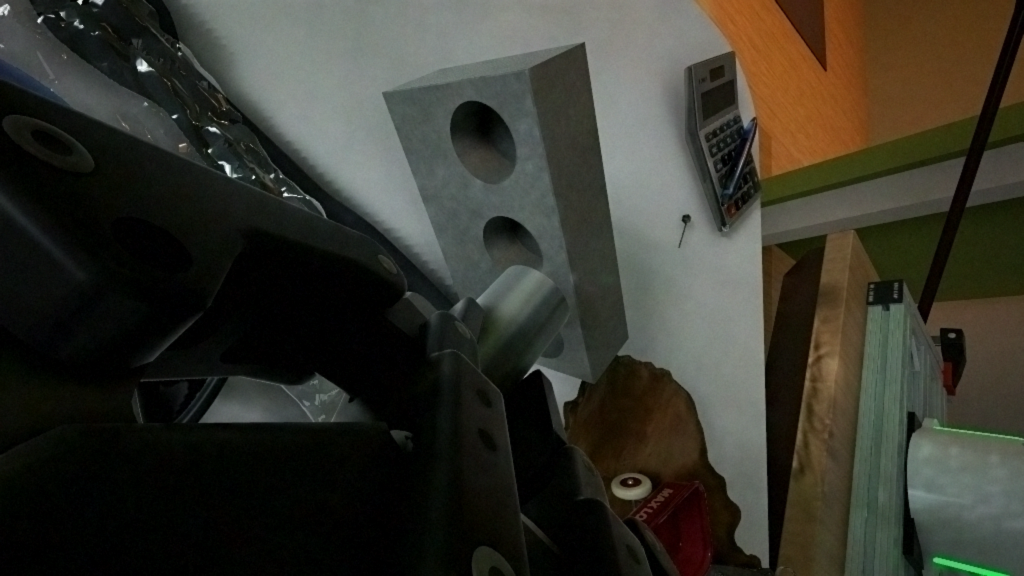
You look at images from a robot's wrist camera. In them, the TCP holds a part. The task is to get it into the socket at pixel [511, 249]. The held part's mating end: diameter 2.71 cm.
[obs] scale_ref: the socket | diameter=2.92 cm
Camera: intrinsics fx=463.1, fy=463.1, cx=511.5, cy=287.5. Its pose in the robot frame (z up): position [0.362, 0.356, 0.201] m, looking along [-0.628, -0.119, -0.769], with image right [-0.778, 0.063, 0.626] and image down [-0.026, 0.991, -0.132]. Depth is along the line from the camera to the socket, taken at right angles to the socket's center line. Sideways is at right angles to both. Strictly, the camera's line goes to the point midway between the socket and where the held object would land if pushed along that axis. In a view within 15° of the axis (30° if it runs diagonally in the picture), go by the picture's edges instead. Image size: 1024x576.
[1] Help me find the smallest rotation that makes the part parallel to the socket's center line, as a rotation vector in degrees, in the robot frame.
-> [2, -3, -6]
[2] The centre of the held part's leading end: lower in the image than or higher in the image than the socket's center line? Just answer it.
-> lower
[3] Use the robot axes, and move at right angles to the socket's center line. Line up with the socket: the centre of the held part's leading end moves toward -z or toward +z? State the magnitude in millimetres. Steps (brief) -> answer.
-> Move toward the bottom of the picture ≈ -18.2 mm, along [-0.55, 0.78, 0.31]
Move further from the camera ≈ 15.3 mm, along [-0.18, 0.26, -0.95]
z: -18.2 × 0.31 + 15.3 × -0.95 = -20.2 mm
Answer: -z, 20.2 mm
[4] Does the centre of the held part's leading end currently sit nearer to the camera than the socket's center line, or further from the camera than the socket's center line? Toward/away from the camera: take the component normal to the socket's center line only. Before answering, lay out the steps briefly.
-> Leading end at (536, 295), socket at (511, 249)
Gap along the axis ≈ 17.6 mm
Pushed straight in, it lands at (564, 267)
Its miss has a component of 26.5 px nearer to the camera
Scale that way ≈ 1.73 px/mm
Offset = 26.5 / 1.73 = 15.3 mm
Answer: nearer
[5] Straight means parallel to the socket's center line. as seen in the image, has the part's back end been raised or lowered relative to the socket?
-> it's been lowered.
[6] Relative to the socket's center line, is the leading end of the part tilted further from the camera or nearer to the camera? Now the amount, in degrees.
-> nearer, 5°
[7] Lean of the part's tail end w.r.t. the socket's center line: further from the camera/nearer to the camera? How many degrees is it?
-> further, 5°
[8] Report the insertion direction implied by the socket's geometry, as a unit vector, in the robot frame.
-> [-0.82, -0.58, 0.00]
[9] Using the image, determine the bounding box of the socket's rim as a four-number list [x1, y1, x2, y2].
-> [483, 216, 543, 281]
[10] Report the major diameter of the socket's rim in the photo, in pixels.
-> 75 px
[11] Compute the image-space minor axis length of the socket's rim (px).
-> 47 px
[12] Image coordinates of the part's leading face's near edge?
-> (554, 281)
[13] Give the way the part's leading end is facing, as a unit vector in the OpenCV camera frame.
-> [0.58, -0.64, 0.50]
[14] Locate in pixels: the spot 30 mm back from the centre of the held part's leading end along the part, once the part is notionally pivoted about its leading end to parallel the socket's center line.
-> (480, 350)
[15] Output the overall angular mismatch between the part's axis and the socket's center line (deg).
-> 7°
